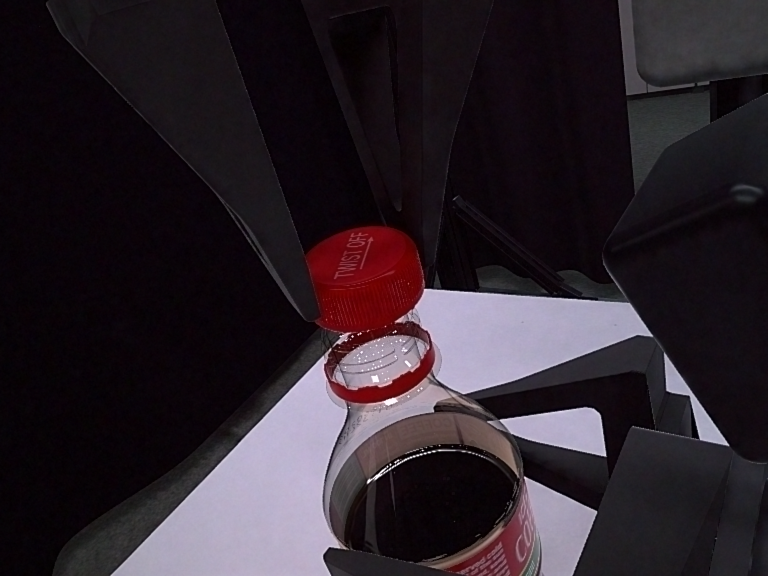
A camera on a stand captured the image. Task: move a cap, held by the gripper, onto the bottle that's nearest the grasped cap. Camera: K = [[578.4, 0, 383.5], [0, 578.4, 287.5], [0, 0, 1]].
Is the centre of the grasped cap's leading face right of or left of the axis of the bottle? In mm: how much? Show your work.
Leading end at [366, 295], bottle at [364, 318]
Gap along the axis ≈ 7.0 mm
Pushed straight on, it lands at [374, 318]
Its miss has a component of 9.1 px right
Scale that way ≈ 3.86 px/mm
Offset = 9.1 / 3.86 = 2.4 mm
So: right, 2.4 mm
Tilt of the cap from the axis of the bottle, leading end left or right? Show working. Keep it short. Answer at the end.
Leading end at [366, 295]
10 mm back along its center line: [357, 263]
If it were straight, that would be at [354, 261]
The difference has a component of 1.8 px right
At about 4.11 px/mm, that's 1.8 / 4.11 = 0.4 mm
Its rear end leans asin(0.4 / 10) = 2° that way, so its leading end points left
So: left
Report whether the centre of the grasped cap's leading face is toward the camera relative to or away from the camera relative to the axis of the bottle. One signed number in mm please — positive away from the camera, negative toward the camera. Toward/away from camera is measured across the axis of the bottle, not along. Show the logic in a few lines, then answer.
Leading end at [366, 295], bottle at [364, 318]
Gap along the axis ≈ 7.0 mm
Pushed straight on, it lands at [374, 318]
Its miss has a component of 3.3 px toward the camera
Scale that way ≈ 1.91 px/mm
Offset = 3.3 / 1.91 = 1.7 mm
So: -1.7
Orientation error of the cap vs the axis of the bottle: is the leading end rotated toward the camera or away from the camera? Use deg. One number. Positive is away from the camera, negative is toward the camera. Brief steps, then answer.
Leading end at [366, 295]
10 mm back along its center line: [357, 263]
If it were straight, that would be at [354, 261]
The difference has a component of 2.0 px toward the camera
At about 1.67 px/mm, that's 2.0 / 1.67 = 1.2 mm
Its rear end leans asin(1.2 / 10) = 7° that way, so its leading end points away from the camera
So: 7
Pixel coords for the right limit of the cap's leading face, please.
[422, 278]
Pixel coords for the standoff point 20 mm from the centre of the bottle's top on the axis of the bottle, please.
[341, 251]
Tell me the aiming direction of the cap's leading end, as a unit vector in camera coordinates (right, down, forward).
[0.21, 0.80, 0.56]
